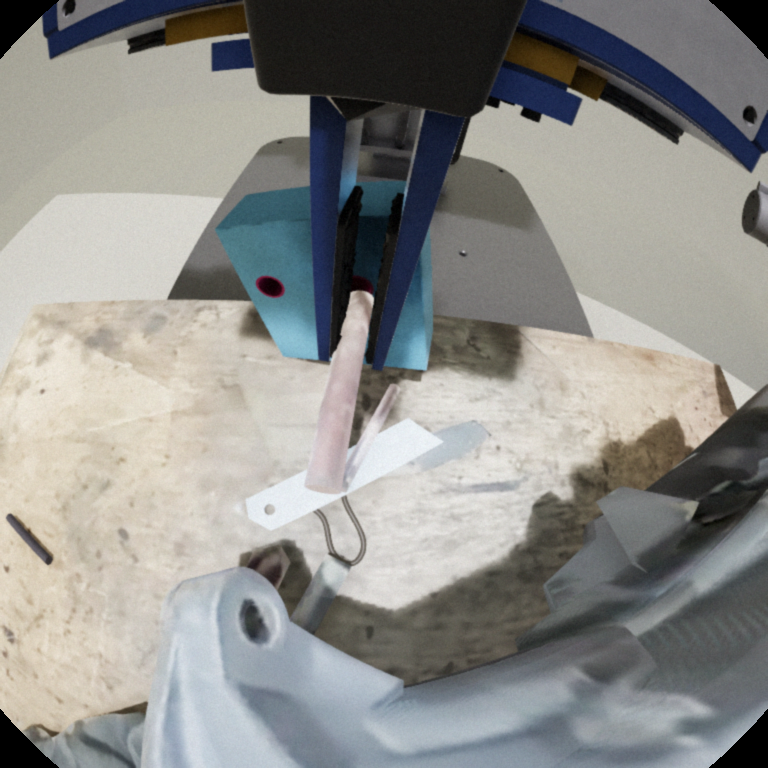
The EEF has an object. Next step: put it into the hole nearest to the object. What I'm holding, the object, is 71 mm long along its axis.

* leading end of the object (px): [360, 299]
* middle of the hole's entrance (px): [356, 287]
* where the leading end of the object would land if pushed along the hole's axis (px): [363, 289]
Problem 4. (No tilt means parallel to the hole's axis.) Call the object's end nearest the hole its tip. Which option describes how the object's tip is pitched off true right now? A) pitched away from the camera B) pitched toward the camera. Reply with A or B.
A
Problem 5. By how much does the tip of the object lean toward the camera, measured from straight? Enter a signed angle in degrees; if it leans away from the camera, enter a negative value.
-1.8°
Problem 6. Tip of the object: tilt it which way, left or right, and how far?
4.9° to the right
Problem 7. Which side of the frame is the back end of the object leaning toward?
Right
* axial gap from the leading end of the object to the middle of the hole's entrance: 5.4 mm
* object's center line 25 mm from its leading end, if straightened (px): [342, 352]
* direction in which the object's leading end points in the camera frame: [0.11, -0.85, 0.51]
